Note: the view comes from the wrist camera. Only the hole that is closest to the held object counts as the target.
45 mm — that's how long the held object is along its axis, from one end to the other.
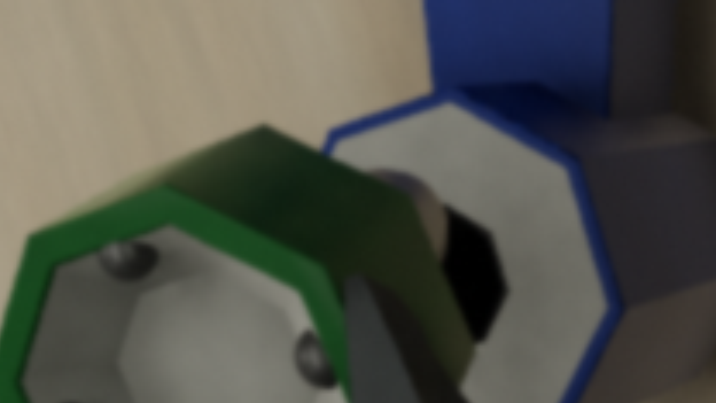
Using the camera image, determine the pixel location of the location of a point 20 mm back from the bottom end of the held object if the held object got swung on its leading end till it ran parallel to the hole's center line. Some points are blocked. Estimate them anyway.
[280, 241]

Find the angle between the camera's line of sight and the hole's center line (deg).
28 degrees

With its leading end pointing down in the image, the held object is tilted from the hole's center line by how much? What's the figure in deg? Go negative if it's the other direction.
-13

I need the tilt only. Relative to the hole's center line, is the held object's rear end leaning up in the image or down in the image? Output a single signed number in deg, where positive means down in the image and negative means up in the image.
+13

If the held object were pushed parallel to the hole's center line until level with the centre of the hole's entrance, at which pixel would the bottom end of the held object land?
[479, 206]

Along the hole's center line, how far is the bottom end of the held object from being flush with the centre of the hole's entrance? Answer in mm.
16.8 mm

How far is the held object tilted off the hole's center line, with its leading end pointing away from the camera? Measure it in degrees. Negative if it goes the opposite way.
+5

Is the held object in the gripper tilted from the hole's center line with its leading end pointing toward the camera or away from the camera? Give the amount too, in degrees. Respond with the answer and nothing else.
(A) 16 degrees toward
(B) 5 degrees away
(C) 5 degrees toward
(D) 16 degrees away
B

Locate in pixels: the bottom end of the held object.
[397, 220]

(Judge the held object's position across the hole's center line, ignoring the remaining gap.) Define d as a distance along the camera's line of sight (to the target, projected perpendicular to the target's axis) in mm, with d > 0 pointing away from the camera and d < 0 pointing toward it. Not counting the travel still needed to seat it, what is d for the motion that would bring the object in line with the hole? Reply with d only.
6.3

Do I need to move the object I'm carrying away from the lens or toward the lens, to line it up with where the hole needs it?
I need to move it away from the lens.

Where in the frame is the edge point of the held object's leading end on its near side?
[449, 208]

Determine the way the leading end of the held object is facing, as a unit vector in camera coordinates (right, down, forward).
[0.46, -0.24, 0.85]

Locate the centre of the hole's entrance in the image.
[438, 279]

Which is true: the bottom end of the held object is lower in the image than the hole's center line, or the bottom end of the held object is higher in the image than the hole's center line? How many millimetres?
Higher, 6.3 mm

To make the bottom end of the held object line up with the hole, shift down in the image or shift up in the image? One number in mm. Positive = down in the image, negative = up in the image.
+6.3

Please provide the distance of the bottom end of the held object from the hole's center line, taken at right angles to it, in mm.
8.9 mm
